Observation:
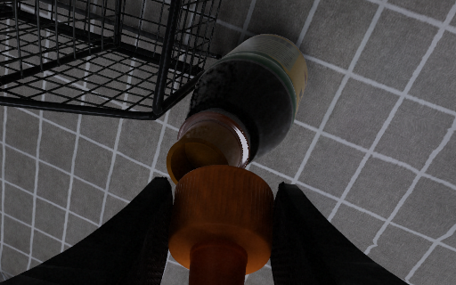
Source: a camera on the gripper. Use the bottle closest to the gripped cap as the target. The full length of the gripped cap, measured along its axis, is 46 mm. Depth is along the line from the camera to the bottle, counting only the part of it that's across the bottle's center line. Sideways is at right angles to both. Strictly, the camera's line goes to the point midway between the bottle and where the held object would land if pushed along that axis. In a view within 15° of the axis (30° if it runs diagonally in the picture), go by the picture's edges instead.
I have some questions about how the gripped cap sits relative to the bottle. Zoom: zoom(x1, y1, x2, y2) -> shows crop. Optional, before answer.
zoom(90, 35, 340, 285)
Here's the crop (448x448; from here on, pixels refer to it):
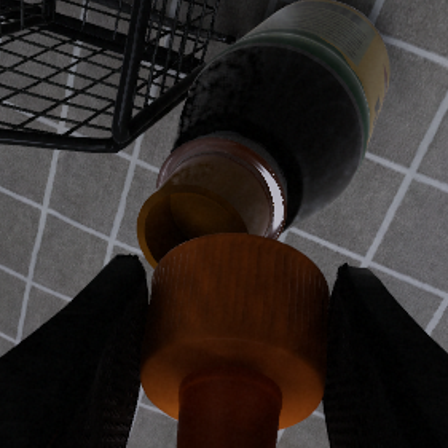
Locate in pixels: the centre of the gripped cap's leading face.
(240, 292)
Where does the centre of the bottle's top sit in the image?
(192, 239)
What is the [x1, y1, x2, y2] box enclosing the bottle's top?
[136, 184, 250, 291]
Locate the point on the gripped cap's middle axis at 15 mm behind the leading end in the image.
(232, 365)
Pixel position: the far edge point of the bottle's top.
(167, 281)
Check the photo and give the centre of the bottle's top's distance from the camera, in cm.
13.9 cm
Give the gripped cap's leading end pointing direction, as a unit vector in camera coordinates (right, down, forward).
[0.07, -0.68, 0.73]
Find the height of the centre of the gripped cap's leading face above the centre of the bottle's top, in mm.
16.7 mm
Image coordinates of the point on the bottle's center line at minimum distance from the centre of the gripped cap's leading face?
(161, 282)
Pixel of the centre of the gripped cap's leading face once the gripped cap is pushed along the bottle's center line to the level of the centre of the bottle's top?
(263, 248)
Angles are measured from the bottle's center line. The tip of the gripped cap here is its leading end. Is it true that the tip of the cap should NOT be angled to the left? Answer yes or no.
yes
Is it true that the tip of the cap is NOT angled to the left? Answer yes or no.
no
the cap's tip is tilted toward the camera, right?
yes
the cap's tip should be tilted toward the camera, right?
no
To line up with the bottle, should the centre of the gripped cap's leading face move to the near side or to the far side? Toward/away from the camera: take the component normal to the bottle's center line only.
far side
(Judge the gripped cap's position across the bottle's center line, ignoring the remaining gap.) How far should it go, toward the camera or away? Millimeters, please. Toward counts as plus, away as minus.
-7.6 mm
